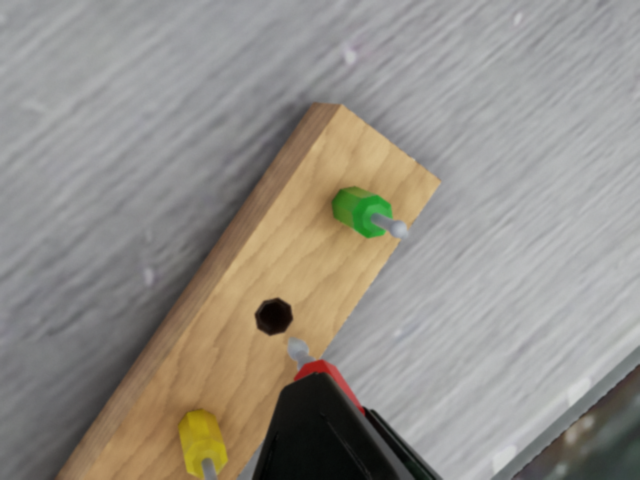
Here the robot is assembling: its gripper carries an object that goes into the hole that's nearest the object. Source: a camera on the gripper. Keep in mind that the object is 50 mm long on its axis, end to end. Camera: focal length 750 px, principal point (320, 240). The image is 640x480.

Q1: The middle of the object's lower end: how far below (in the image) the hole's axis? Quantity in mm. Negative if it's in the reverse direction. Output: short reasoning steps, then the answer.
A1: Leading end at (291, 339), hole at (273, 316)
Gap along the axis ≈ 13.0 mm
Pushed straight in, it lands at (279, 322)
Its miss has a component of 5.9 px down in the image
Scale that way ≈ 4.03 px/mm
Offset = 5.9 / 4.03 = 1.5 mm
=> 1.5
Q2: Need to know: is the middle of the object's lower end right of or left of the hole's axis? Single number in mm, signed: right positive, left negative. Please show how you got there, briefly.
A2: Leading end at (291, 339), hole at (273, 316)
Gap along the axis ≈ 13.0 mm
Pushed straight in, it lands at (279, 322)
Its miss has a component of 5.2 px right
Scale that way ≈ 4.12 px/mm
Offset = 5.2 / 4.12 = 1.3 mm
=> 1.3
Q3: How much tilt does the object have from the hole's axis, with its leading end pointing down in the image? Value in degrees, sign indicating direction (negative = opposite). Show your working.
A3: Leading end at (291, 339)
10 mm back along its center line: (305, 362)
If it were straight, that would be at (302, 354)
The difference has a component of 8.0 px down in the image
At about 4.52 px/mm, that's 8.0 / 4.52 = 1.8 mm
Its back end leans asin(1.8 / 10) = 10° that way, so its leading end points up in the image
=> -10
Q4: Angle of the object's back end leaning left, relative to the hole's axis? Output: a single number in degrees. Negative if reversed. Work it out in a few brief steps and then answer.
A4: Leading end at (291, 339)
10 mm back along its center line: (305, 362)
If it were straight, that would be at (302, 354)
The difference has a component of 2.6 px right
At about 4.64 px/mm, that's 2.6 / 4.64 = 0.6 mm
Its back end leans asin(0.6 / 10) = 3° that way, so its leading end points left
=> -3
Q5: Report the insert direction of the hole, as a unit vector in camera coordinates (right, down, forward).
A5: [-0.27, -0.19, 0.94]
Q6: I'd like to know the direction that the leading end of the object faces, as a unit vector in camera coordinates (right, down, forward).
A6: [-0.31, -0.36, 0.88]
